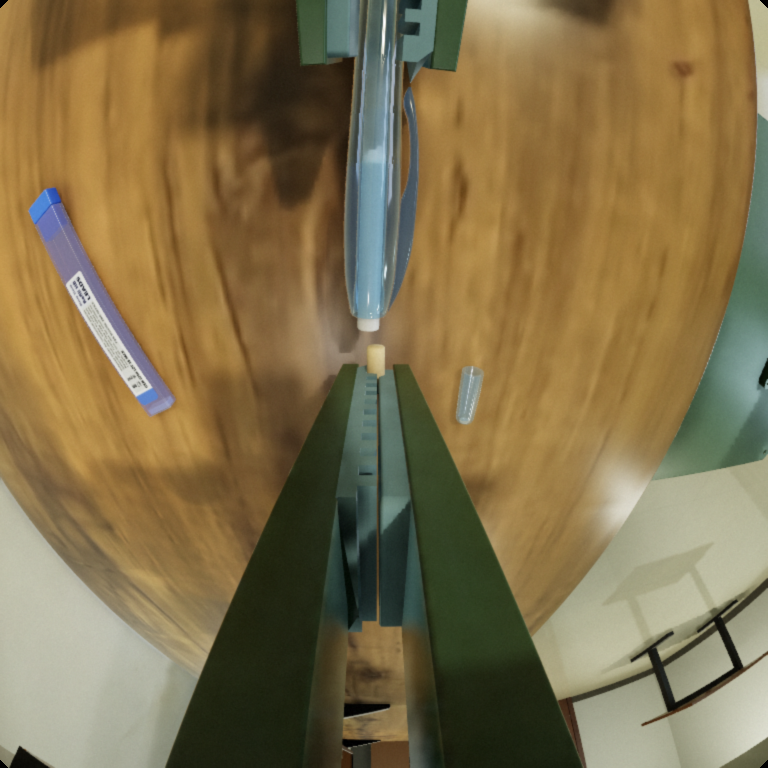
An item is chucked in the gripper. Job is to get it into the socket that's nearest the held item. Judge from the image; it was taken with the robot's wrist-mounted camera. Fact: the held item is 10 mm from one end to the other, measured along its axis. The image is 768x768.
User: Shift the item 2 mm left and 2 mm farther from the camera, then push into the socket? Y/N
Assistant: No. Swing the item's back end 6 degrees farther from the camera, pivoting on its leading end. Then make that move, and guide it straight in.
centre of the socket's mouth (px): (368, 328)
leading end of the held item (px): (375, 346)
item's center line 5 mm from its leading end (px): (375, 370)
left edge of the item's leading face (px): (366, 346)
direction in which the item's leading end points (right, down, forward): [0.01, -0.94, -0.34]
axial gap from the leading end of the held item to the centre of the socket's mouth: 3 mm
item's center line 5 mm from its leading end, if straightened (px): (375, 369)
